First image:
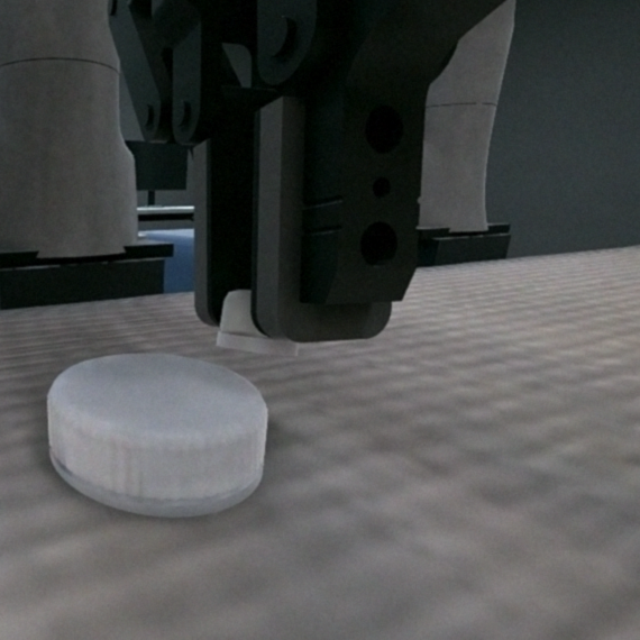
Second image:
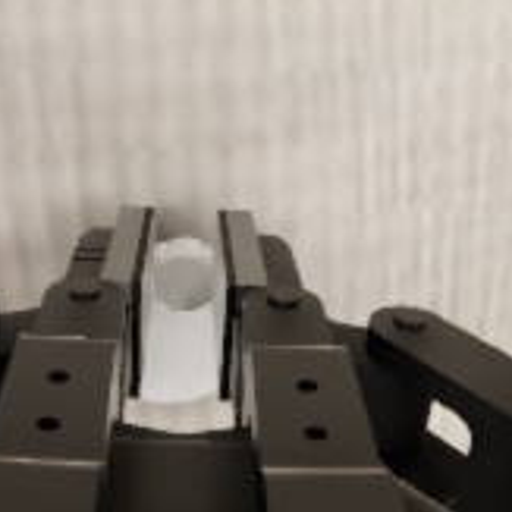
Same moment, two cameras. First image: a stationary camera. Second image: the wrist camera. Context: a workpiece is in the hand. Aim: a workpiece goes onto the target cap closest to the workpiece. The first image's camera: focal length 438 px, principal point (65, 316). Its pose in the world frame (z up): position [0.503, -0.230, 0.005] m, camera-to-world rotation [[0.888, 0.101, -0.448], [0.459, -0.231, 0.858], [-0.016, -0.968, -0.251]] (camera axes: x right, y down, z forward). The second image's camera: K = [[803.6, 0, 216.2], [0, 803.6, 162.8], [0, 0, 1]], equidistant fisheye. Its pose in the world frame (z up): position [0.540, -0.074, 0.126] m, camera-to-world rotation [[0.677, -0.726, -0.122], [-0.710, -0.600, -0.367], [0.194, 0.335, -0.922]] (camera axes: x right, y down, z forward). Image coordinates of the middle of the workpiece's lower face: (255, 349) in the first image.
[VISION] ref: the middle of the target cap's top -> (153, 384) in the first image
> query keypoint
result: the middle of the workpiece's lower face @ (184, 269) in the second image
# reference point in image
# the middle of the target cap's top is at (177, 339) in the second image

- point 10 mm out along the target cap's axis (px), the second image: (184, 364)
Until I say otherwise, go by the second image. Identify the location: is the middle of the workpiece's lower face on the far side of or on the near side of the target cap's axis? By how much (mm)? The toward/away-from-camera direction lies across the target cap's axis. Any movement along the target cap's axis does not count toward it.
19.5 mm to the near side
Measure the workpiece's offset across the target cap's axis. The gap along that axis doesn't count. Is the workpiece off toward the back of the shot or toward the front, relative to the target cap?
Toward the front
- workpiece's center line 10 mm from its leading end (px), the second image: (183, 284)
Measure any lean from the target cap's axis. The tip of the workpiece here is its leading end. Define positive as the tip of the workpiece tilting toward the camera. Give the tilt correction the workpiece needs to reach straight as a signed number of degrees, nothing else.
12
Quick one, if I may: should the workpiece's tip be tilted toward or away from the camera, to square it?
Toward
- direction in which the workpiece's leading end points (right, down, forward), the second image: [-0.02, -0.17, 0.99]
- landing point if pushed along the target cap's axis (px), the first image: (252, 373)
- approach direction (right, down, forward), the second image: [-0.19, -0.34, 0.92]
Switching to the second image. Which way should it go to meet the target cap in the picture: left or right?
Left
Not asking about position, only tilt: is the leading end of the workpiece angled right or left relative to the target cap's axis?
right
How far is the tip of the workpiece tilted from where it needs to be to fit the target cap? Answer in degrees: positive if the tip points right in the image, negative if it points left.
+7°
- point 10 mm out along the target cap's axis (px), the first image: (155, 331)
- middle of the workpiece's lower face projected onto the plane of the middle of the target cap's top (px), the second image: (180, 259)
